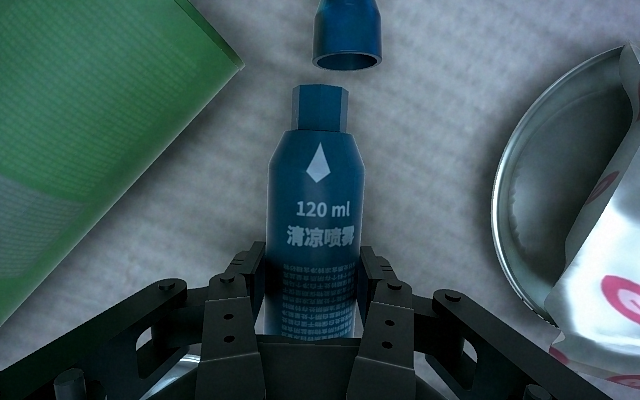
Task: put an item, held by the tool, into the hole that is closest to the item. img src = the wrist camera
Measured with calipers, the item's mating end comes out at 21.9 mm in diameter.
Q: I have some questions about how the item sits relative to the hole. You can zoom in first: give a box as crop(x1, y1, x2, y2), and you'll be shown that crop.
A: crop(150, 0, 440, 290)
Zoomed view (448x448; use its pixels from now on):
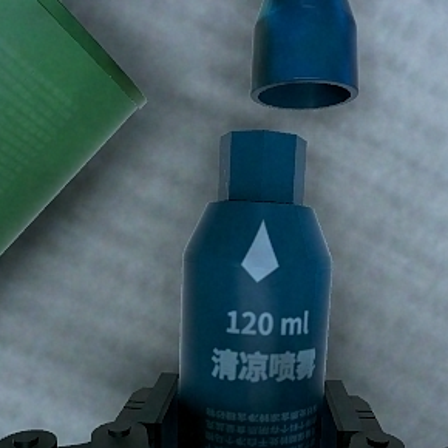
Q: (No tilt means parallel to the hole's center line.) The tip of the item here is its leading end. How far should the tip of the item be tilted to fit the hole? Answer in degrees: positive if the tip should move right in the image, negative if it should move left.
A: -3°
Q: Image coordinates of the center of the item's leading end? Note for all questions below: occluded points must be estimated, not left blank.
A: (263, 139)
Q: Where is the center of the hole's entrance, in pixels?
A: (304, 96)
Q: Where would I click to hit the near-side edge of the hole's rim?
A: (306, 82)
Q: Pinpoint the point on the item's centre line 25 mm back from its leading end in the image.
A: (259, 231)
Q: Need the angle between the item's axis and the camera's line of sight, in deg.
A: 79
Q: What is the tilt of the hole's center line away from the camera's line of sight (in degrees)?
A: 75
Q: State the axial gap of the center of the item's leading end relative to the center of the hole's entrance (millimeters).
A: 11.0
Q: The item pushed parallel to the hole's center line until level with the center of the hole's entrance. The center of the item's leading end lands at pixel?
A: (263, 96)
